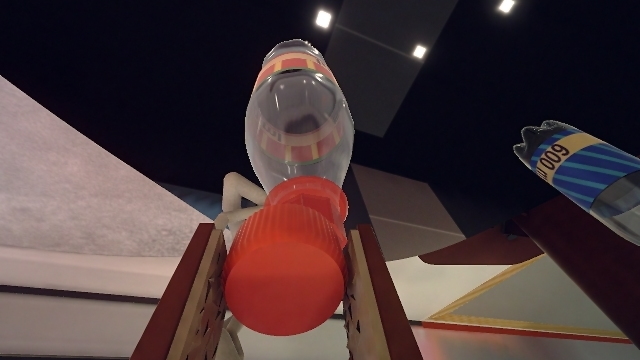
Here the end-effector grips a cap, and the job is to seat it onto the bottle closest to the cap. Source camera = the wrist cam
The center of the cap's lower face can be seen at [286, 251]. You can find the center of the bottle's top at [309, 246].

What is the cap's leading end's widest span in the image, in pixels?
107
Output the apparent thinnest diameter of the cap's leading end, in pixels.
90
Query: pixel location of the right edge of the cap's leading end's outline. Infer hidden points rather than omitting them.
[338, 247]
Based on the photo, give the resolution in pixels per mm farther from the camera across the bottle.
2.0
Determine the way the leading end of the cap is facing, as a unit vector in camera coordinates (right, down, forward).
[-0.11, -0.33, 0.94]
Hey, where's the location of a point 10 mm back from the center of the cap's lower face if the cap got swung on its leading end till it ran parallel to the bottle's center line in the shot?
[286, 282]
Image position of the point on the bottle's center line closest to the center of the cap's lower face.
[310, 263]
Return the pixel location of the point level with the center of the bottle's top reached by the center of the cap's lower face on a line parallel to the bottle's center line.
[286, 233]
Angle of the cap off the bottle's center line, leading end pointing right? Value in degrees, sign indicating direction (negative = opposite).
-1
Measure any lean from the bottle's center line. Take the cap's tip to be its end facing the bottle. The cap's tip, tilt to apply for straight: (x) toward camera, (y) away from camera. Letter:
x
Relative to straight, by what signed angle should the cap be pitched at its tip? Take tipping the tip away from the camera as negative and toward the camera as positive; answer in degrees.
+17°
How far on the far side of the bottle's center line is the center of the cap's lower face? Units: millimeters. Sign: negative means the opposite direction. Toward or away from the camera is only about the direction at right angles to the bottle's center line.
-6.7
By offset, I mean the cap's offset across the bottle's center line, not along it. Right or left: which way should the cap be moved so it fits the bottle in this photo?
right
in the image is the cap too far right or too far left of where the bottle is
too far left
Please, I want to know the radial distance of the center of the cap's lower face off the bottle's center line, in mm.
9.6
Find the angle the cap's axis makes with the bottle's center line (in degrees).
17
